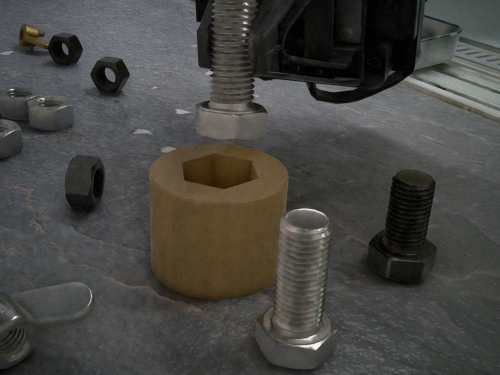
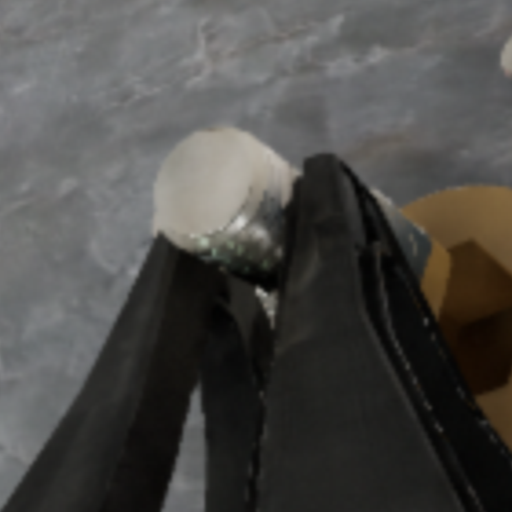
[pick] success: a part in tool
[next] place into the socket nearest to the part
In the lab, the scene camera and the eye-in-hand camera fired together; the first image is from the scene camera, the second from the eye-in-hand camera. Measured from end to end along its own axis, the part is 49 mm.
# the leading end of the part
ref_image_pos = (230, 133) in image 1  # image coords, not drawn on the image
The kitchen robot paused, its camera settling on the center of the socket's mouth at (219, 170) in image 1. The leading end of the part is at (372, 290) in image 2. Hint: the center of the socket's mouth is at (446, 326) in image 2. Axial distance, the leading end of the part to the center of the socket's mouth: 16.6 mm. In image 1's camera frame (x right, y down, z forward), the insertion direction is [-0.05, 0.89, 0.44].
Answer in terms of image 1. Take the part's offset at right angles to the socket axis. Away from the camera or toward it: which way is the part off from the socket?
toward

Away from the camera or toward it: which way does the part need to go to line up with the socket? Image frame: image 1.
away

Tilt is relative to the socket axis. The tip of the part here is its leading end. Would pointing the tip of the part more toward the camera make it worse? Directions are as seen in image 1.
Yes

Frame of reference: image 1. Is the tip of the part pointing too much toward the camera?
Yes

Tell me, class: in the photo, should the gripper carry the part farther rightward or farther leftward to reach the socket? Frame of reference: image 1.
It should carry it farther leftward.

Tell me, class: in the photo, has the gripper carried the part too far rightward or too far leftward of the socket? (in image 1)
It has carried it too far rightward.
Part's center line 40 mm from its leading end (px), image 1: (234, 18)
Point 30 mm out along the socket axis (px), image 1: (221, 93)
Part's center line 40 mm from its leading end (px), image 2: (241, 207)
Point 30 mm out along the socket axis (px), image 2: (358, 258)
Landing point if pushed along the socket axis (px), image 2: (419, 324)
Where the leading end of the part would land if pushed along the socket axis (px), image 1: (228, 174)
